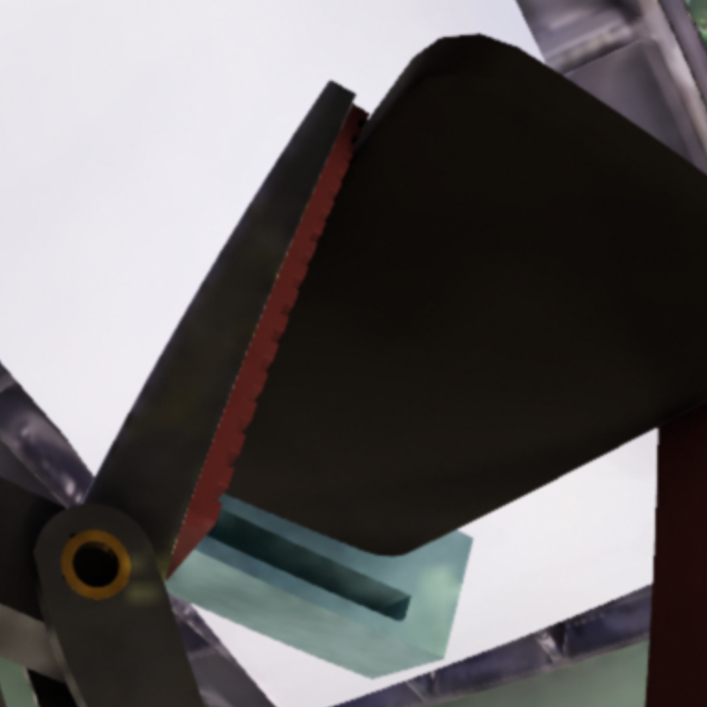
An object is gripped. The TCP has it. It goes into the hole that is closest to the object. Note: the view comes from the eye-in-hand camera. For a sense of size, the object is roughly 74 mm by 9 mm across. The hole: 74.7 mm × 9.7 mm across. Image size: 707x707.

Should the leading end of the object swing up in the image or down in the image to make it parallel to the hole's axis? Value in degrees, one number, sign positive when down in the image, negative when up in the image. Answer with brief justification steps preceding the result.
Leading end at (278, 502)
50 mm back along its center line: (351, 443)
If it were straight, that would be at (351, 437)
The difference has a component of 5.2 px down in the image
At about 4.02 px/mm, that's 5.2 / 4.02 = 1.3 mm
Its tail end leans asin(1.3 / 50) = 1° that way, so its leading end points up in the image
Final answer: 1
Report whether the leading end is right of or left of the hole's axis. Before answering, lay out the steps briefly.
Leading end at (278, 502), hole at (300, 562)
Gap along the axis ≈ 18.2 mm
Pushed straight in, it lands at (258, 520)
Its miss has a component of 44.8 px left
Scale that way ≈ 3.23 px/mm
Offset = 44.8 / 3.23 = 13.9 mm
Final answer: Left
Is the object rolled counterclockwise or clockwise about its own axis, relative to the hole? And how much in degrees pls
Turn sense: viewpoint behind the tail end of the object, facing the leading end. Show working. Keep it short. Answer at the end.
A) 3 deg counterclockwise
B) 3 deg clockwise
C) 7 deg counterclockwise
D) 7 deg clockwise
Across its leading end, its midline runs from (172, 456) to (380, 544)
Matched to the hole, that would run from (174, 451) to (378, 550)
So it's rolled about 3° counterclockwise
Final answer: A
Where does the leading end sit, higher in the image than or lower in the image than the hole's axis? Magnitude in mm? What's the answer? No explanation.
Higher, 10.3 mm
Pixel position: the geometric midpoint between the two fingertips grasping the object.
(539, 234)
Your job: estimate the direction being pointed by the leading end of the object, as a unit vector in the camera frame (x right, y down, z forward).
[-0.50, 0.38, 0.78]
